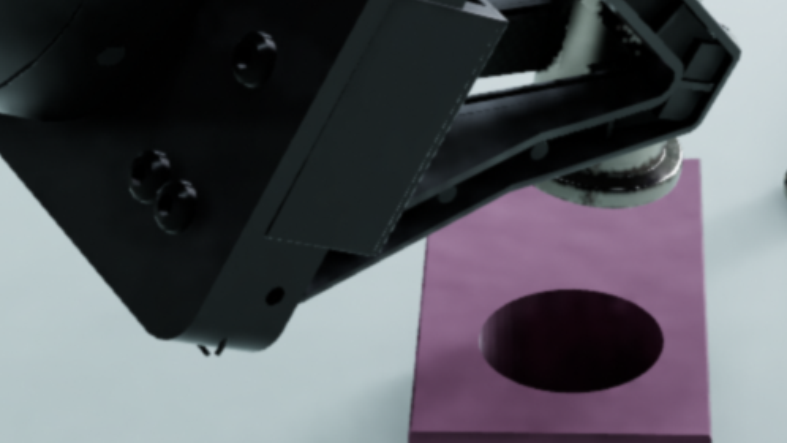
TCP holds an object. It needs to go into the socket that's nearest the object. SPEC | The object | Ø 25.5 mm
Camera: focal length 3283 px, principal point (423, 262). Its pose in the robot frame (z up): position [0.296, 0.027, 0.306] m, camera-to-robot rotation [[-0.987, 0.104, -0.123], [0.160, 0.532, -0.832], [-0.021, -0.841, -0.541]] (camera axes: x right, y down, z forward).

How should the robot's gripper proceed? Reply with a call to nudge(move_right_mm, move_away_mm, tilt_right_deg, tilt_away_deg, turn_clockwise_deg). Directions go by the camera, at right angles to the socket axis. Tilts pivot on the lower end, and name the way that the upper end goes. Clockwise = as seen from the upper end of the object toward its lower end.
nudge(-2.4, 2.5, -11, 2, 0)
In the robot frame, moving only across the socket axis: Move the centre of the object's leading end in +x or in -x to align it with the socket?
+x
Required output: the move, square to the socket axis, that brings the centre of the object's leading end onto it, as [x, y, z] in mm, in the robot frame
[1.9, -2.9, 0.0]
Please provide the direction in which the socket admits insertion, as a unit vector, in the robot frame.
[0.00, 0.00, -1.00]
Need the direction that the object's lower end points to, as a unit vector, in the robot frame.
[0.17, -0.08, -0.98]
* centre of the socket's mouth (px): (571, 339)
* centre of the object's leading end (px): (589, 157)
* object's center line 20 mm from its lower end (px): (617, 35)
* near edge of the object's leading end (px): (588, 208)
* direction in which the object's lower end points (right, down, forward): [-0.16, 0.80, 0.57]
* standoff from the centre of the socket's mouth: 32.2 mm
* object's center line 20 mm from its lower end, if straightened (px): (590, 30)
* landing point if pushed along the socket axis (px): (587, 349)
